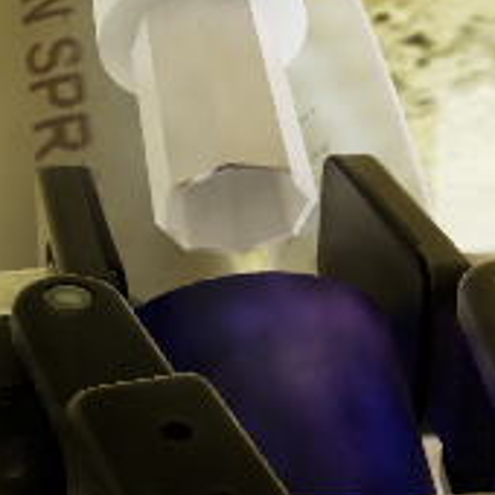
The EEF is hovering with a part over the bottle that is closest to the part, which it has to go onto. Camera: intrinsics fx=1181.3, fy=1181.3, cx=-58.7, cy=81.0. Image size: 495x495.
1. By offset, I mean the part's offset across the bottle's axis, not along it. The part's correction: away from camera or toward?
Away from the camera.
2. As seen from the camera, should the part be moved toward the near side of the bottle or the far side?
far
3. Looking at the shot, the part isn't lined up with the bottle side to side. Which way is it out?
Left
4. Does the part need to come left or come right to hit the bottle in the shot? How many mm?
Right, 2 mm
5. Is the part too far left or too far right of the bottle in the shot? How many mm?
Left, 2 mm
